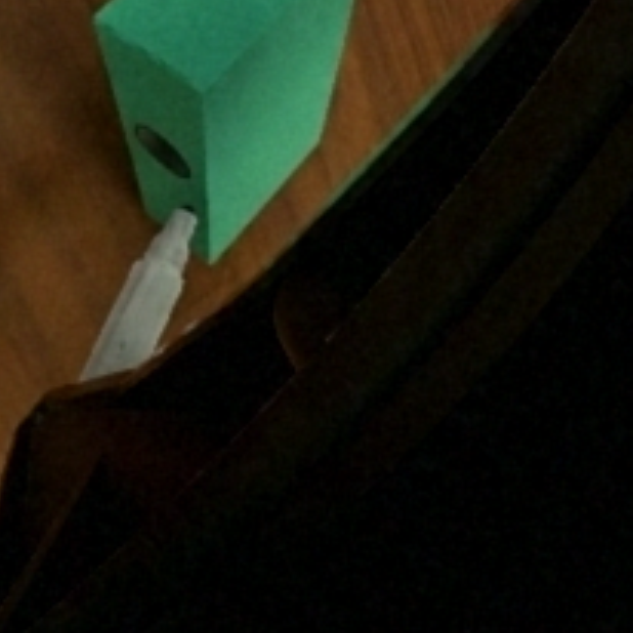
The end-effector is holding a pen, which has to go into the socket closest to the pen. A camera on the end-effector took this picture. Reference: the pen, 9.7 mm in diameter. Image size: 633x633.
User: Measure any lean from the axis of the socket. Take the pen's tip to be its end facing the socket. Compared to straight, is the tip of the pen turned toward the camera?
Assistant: No
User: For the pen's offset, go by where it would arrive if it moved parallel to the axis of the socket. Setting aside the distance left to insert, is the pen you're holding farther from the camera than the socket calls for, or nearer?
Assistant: Farther
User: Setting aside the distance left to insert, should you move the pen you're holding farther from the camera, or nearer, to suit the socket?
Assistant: Nearer
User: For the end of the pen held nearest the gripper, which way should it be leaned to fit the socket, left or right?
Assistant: left
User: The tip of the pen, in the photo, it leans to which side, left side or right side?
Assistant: left
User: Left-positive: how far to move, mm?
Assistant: 11 mm
